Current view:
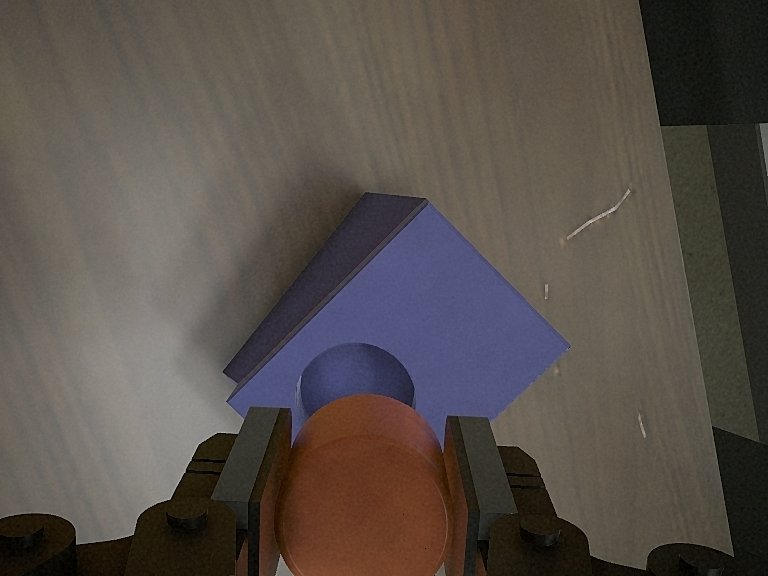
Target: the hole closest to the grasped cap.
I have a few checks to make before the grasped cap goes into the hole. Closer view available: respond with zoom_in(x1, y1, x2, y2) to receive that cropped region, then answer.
zoom_in(160, 176, 560, 576)
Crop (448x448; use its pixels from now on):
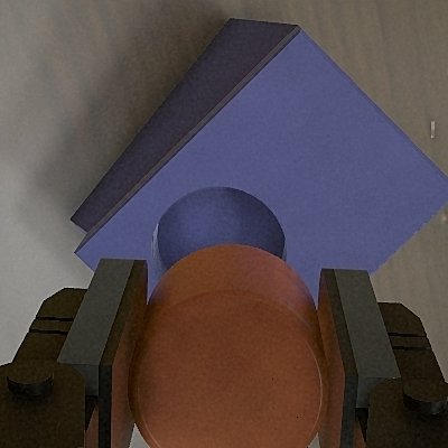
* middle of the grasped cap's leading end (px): (231, 328)
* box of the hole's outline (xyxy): [150, 186, 286, 319]
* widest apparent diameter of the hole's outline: 136 px
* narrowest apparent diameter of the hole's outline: 132 px
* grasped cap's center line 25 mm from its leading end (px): (228, 393)
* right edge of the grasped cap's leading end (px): (318, 328)
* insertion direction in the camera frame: [0.01, -0.14, 0.99]
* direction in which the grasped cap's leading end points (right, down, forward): [0.00, -0.15, 0.99]
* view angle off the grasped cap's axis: 20°
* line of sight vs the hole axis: 15°
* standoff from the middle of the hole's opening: 84.4 mm
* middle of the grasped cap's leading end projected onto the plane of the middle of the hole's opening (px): (240, 211)
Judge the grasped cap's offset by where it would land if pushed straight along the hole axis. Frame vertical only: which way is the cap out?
Toward the top
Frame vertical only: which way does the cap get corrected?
Toward the bottom
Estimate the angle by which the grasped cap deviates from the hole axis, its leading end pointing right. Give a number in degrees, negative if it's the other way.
-1
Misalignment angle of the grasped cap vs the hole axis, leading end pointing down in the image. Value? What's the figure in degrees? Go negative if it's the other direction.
-1
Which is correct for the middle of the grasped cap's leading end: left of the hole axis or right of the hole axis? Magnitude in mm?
right, 5.2 mm
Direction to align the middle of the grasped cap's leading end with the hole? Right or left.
left
